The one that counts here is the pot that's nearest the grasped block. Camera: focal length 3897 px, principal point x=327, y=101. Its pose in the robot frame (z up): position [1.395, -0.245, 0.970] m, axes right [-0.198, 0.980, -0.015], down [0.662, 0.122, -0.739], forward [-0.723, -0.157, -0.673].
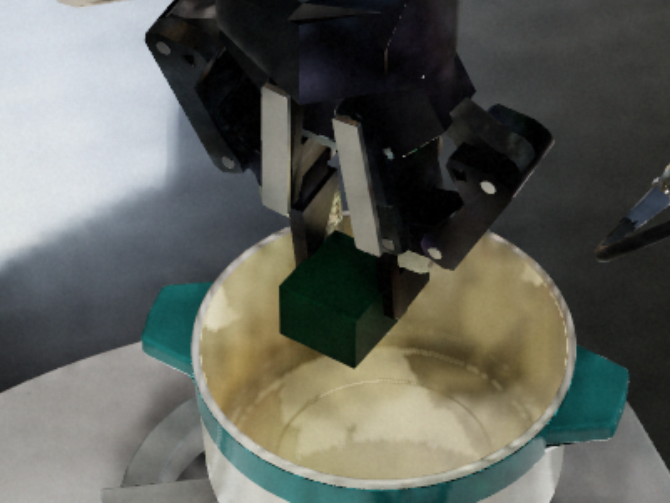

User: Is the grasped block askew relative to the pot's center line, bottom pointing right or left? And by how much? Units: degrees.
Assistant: 1° left
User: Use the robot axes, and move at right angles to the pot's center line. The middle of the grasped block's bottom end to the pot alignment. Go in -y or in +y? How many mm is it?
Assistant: 14 mm +y
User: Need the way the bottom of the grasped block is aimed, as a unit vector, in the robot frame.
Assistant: [0.00, -0.02, -1.00]
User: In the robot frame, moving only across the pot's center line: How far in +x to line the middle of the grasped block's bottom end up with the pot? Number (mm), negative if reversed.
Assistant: 3
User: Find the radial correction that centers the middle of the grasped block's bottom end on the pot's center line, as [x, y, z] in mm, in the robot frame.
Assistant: [3.3, 13.9, 0.0]
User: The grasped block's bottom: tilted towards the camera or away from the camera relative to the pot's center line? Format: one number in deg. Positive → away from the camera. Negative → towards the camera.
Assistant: 0
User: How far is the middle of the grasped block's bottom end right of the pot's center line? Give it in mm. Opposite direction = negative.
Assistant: -13
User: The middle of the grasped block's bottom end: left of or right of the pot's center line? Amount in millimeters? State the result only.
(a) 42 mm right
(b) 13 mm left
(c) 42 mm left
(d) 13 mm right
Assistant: b
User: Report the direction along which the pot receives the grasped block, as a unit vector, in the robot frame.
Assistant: [0.00, 0.00, -1.00]
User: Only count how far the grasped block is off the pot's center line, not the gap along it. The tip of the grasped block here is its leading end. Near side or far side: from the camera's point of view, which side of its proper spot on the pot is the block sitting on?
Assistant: Far side
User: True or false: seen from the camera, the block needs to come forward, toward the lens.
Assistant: True
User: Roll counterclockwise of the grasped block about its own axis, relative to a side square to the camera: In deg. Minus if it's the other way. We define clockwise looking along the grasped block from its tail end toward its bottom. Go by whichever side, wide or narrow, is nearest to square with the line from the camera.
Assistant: -33
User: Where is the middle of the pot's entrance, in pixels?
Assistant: x=383, y=340
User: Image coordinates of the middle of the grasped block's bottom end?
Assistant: x=343, y=322
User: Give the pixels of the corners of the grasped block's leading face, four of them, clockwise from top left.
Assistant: x=333, y=275, x=408, y=310, x=354, y=370, x=278, y=334
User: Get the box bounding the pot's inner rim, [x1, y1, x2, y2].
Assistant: [198, 212, 569, 478]
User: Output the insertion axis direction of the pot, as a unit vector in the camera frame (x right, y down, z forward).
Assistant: [0.02, 0.74, 0.67]
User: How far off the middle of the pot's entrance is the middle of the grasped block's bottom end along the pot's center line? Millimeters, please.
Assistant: 2 mm
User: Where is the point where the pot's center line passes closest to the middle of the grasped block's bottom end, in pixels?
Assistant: x=383, y=335
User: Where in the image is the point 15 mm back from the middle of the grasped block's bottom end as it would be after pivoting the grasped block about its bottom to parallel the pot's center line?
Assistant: x=343, y=290
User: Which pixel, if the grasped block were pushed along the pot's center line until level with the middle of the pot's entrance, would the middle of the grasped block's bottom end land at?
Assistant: x=343, y=327
